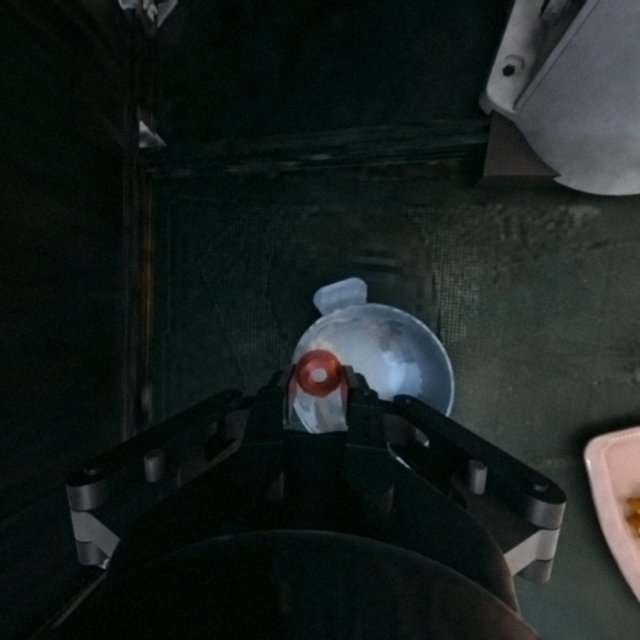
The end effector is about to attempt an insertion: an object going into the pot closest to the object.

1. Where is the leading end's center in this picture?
(319, 372)
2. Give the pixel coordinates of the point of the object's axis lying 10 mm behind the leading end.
(318, 376)
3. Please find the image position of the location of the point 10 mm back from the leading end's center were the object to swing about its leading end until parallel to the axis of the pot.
(316, 377)
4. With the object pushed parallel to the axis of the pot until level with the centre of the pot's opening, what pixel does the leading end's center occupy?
(321, 369)
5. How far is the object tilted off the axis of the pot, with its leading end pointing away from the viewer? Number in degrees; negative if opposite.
3.8
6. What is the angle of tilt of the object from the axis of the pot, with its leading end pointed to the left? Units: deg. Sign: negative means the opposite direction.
9.7
